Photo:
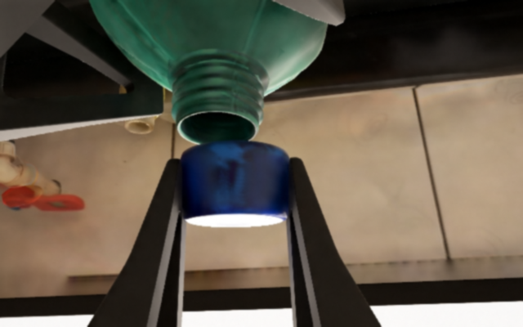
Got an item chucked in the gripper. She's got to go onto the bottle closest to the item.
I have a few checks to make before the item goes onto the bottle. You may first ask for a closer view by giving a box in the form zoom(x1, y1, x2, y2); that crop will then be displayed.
zoom(150, 30, 380, 260)
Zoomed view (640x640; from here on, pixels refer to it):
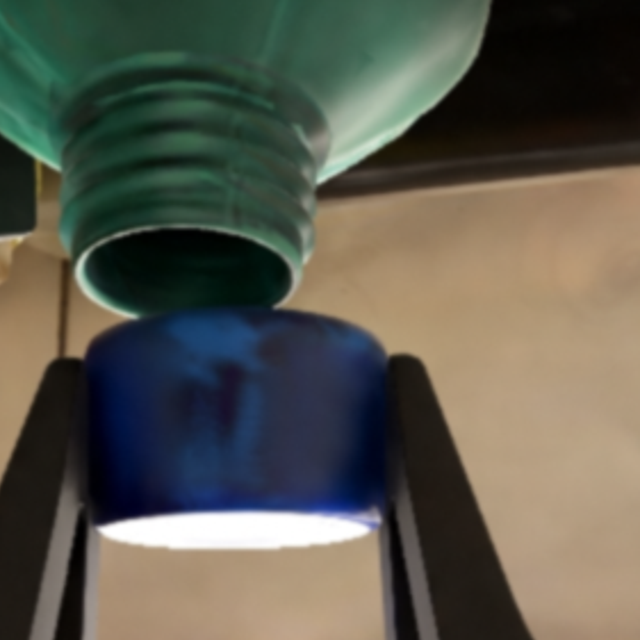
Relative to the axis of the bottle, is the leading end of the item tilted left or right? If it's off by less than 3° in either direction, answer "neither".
neither
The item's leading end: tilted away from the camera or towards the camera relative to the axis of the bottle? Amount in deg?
towards, 6°
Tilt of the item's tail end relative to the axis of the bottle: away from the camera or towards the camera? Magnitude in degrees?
away, 6°
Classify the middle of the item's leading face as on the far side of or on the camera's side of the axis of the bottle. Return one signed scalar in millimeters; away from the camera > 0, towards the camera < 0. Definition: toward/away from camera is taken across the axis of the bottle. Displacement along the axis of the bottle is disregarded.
-0.6
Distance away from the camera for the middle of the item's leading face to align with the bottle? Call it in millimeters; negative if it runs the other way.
0.6
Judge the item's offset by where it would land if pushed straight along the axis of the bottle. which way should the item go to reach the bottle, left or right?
left
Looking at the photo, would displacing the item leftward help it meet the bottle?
Yes
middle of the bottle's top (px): (187, 279)
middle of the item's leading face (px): (237, 355)
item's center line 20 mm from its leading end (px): (238, 530)
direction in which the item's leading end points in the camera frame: [-0.02, -0.96, 0.28]
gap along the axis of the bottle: 9.9 mm
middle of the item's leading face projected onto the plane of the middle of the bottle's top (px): (238, 278)
